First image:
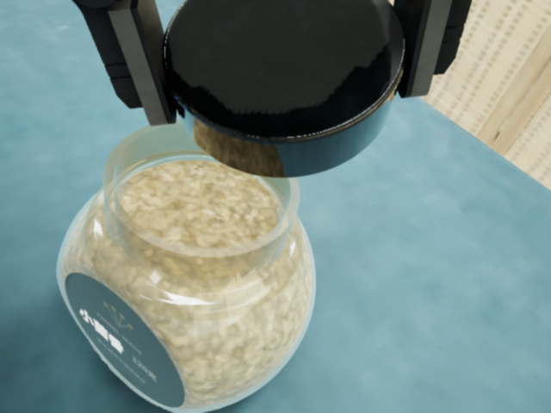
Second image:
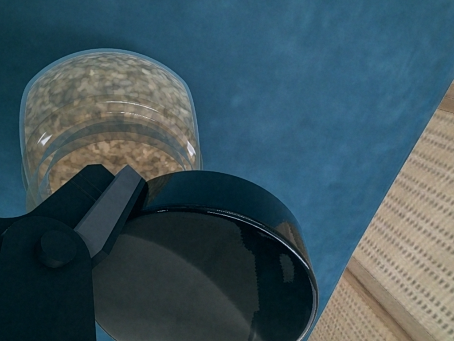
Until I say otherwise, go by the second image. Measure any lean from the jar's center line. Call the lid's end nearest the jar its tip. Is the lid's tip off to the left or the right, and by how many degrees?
The right, 22°
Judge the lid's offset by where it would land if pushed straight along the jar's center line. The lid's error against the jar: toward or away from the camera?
Away
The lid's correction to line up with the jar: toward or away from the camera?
Toward
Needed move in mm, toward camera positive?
7 mm
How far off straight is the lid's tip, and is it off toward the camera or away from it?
3°, away from the camera
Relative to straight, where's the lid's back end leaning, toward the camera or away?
It's leaning toward the camera.
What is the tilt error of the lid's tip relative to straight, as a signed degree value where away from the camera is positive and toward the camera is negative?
+3°
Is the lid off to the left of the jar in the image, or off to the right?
It's off to the right.
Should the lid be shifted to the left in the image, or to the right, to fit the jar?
It should be shifted to the left.
